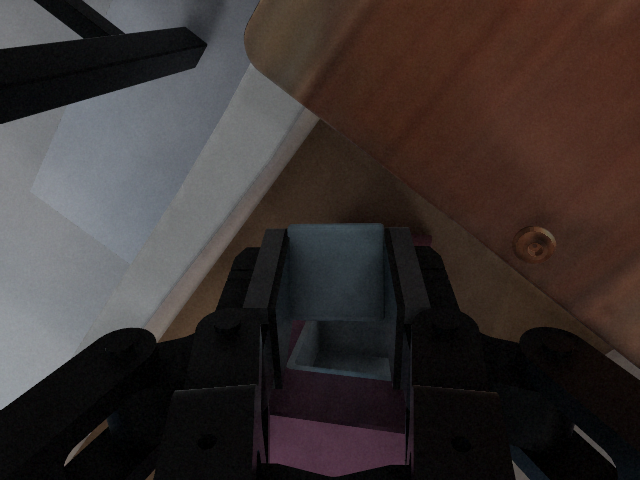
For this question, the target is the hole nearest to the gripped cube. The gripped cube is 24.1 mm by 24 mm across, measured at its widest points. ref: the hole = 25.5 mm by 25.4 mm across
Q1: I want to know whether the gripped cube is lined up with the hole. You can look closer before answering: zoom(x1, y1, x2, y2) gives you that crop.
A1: zoom(230, 220, 460, 450)
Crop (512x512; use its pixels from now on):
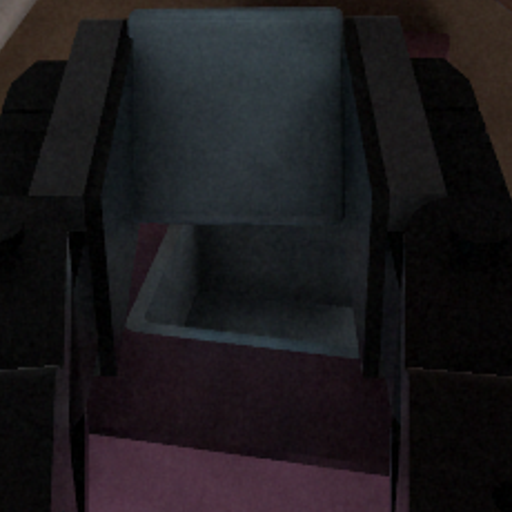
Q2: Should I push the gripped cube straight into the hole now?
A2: No. Swing the gripped cube's back end 24° closer to the camera, pivoting on its leading end. Twist it 7° clockwise, as seen from its back end. Shift the gripped cube 3 mm right and 1 mm closer to the camera. Then guide it straight in.
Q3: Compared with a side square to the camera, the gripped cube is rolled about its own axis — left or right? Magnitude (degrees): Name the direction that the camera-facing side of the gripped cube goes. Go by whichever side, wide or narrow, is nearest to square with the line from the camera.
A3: Left, 4°
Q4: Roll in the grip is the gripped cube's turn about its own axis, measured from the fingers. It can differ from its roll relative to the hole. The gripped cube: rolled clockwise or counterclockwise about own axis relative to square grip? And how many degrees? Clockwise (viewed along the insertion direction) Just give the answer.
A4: Clockwise, 4°
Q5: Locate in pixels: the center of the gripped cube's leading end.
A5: (243, 208)
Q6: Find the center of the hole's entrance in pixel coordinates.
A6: (269, 268)
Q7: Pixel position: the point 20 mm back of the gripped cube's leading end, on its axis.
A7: (242, 42)
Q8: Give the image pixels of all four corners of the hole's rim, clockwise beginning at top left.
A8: (192, 203), (382, 221), (362, 348), (141, 321)
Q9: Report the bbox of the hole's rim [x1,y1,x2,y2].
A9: [141, 203, 382, 348]
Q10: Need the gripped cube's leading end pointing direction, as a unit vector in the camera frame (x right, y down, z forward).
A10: [0.01, 1.00, 0.02]
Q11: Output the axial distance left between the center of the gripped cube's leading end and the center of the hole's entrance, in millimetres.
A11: 8 mm
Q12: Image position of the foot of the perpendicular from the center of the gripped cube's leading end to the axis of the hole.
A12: (268, 210)
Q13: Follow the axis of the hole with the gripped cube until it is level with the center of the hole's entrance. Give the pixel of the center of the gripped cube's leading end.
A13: (245, 265)
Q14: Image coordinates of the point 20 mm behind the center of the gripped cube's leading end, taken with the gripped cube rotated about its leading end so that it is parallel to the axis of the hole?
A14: (239, 59)
